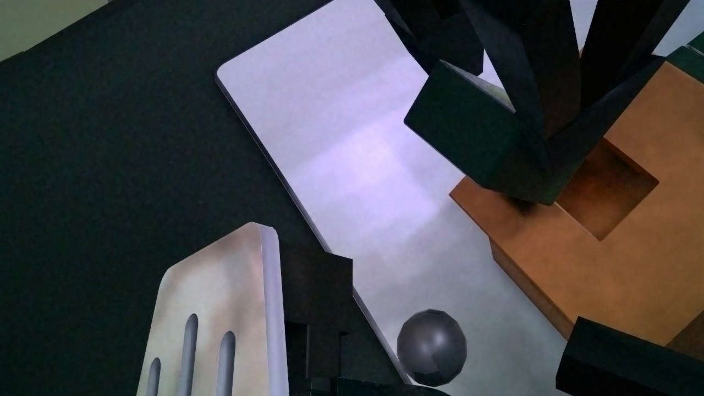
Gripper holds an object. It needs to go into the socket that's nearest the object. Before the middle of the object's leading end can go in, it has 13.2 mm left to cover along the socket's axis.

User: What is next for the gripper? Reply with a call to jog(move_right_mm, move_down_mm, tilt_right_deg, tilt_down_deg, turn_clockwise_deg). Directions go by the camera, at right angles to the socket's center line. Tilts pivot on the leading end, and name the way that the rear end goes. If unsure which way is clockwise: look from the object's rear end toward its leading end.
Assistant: jog(10.1, 5.8, 11, -5, 4)
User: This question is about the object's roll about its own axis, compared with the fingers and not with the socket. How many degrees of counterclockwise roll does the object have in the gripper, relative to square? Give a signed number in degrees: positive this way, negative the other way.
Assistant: 4
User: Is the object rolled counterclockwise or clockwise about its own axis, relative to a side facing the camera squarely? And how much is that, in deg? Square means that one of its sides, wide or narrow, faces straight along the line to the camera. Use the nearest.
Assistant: 12 deg clockwise
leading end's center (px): (530, 148)
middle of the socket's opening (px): (580, 171)
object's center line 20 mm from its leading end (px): (491, 133)
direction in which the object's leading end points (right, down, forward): [0.73, 0.17, 0.67]
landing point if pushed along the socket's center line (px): (547, 162)
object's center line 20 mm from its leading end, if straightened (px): (502, 123)
